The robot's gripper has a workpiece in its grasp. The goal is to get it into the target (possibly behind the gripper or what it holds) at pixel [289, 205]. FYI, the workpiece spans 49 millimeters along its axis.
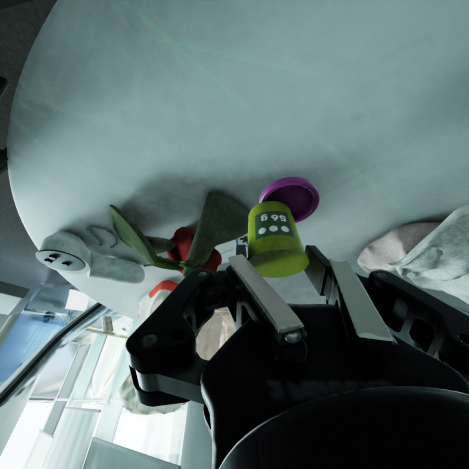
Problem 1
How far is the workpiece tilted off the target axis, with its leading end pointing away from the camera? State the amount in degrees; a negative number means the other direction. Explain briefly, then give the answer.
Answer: If it were straight, the workpiece would be seen about 46° from end-on
It's seen about 51° from end-on
Its tail end leans 51 - 46 = 5° farther from the camera, so its leading end points closer to the camera
Answer: -5
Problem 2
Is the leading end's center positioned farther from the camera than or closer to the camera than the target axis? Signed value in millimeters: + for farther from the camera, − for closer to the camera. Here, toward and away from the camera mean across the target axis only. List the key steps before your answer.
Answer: Leading end at x=269, y=215, target at x=289, y=205
Gap along the axis ≈ 2.4 mm
Pushed straight in, it lands at x=269, y=213
Its miss has a component of 4.3 px farther from the camera
Scale that way ≈ 0.81 px/mm
Offset = 4.3 / 0.81 = 5.3 mm
Answer: 5.3
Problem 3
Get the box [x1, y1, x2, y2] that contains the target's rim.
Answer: [264, 185, 314, 222]
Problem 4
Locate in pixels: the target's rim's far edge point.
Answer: x=290, y=221
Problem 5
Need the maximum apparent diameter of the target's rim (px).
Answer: 51 px
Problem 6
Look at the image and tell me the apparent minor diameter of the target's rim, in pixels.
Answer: 35 px
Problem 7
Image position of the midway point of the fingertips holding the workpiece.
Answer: x=274, y=254
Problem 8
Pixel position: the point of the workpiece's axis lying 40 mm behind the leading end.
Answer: x=273, y=254
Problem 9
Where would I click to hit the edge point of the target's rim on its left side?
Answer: x=264, y=209
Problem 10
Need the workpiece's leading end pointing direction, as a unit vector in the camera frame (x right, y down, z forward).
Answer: [0.01, -0.82, 0.57]
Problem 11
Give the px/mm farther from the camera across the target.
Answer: 0.8
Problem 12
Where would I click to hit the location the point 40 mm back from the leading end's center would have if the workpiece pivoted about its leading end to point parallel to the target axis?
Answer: x=273, y=252
